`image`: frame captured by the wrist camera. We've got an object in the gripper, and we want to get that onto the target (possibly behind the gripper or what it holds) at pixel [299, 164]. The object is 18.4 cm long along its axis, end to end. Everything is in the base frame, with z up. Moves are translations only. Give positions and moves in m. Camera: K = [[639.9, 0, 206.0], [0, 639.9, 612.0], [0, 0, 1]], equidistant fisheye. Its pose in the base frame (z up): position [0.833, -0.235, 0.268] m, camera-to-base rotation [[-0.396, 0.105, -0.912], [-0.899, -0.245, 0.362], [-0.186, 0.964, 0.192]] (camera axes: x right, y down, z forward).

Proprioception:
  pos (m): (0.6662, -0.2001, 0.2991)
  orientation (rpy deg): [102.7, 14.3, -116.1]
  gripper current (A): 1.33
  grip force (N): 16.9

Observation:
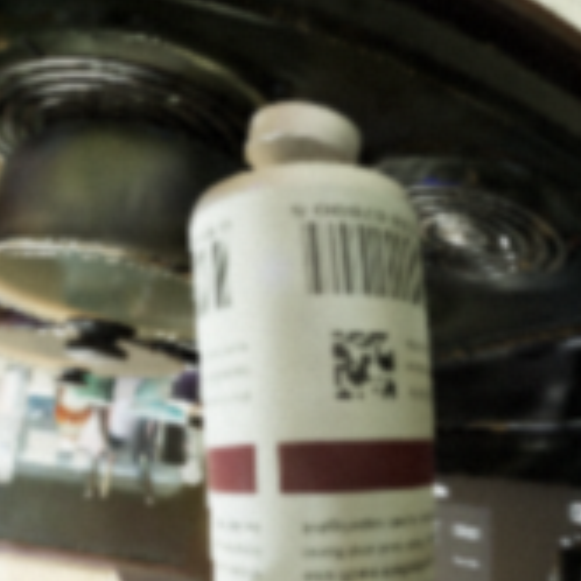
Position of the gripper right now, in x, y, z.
(0.6662, -0.2001, 0.2991)
